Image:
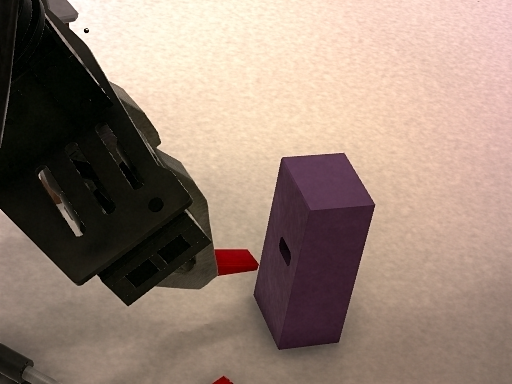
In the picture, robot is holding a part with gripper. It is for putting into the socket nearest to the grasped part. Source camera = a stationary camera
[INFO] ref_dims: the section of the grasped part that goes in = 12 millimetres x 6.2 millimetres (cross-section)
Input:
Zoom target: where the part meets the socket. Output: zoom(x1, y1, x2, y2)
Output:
zoom(200, 200, 320, 320)
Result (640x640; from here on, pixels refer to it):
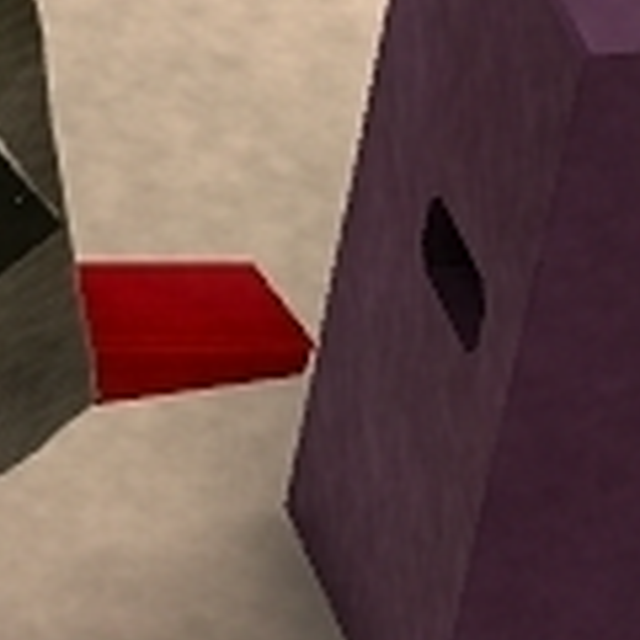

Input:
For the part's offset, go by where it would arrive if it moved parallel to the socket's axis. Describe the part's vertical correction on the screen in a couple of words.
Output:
Move it up

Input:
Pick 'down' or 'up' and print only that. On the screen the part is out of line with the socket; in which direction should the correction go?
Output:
up

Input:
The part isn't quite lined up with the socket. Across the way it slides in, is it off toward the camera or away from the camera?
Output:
away

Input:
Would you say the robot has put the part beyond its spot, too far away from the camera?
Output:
Yes

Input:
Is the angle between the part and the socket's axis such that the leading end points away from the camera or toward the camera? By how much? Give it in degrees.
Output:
16° away

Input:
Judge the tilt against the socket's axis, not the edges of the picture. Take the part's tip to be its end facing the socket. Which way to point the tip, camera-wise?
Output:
Toward the camera.
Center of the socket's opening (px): (453, 274)
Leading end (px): (284, 318)
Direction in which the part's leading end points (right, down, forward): [0.82, -0.03, 0.58]
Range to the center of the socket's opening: 58.0 cm
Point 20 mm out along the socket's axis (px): (221, 296)

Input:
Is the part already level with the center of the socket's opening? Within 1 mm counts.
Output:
No
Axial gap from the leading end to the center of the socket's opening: 12.4 mm
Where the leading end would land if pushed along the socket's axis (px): (426, 304)
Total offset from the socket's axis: 7.3 mm
